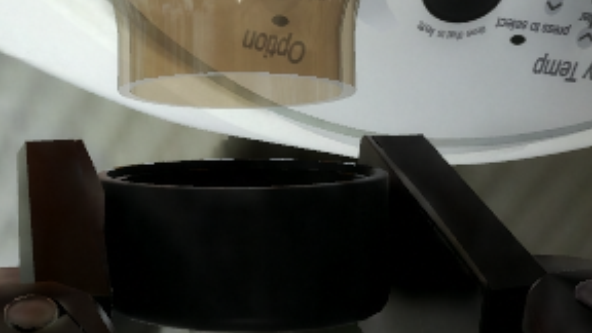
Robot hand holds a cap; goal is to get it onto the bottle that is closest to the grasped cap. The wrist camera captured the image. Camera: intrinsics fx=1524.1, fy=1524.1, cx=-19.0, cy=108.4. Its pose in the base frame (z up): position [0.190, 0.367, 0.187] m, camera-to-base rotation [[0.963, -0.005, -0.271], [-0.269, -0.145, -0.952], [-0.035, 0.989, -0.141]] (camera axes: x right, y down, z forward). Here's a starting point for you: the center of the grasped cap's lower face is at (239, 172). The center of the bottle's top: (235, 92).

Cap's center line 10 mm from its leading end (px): (240, 268)
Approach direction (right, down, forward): [0.03, -0.99, 0.14]
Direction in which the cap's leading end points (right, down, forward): [-0.03, -1.00, -0.06]
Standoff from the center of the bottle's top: 10.0 mm
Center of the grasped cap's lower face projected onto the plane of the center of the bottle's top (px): (240, 76)
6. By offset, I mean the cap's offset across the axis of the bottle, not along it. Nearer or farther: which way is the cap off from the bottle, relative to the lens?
Nearer
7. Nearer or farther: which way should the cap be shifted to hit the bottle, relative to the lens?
Farther
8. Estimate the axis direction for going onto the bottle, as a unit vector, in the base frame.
[0.00, 0.00, -1.00]
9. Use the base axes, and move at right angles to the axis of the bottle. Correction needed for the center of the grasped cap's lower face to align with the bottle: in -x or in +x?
-x
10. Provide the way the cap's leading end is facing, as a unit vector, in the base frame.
[-0.01, 0.21, -0.98]
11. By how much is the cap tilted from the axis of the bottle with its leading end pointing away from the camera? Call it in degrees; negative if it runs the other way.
-12
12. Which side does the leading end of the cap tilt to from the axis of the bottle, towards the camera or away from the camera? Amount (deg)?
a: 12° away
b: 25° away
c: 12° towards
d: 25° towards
c
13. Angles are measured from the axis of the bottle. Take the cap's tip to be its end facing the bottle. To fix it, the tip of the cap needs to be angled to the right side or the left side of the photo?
It needs to be angled to the right side.
